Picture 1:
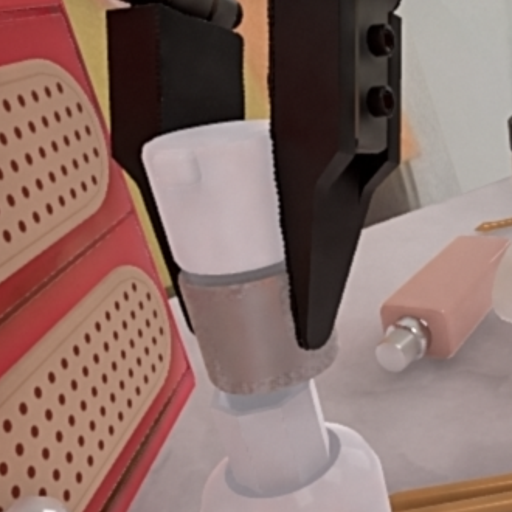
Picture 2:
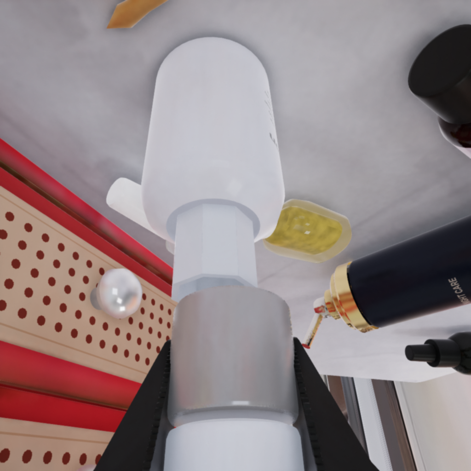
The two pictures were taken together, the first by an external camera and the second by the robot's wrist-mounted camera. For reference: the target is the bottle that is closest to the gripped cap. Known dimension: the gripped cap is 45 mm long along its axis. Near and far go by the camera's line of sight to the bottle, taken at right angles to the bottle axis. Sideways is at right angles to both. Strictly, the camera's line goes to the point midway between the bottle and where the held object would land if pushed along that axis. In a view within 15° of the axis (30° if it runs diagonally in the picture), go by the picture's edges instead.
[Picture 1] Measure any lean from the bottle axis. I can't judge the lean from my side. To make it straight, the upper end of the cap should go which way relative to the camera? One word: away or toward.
toward
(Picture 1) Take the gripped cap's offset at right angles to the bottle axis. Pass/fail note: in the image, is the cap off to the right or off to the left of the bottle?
Off to the right
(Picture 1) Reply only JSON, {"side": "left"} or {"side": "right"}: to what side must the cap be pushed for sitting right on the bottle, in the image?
{"side": "left"}
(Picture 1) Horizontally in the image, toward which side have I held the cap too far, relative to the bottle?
The right.
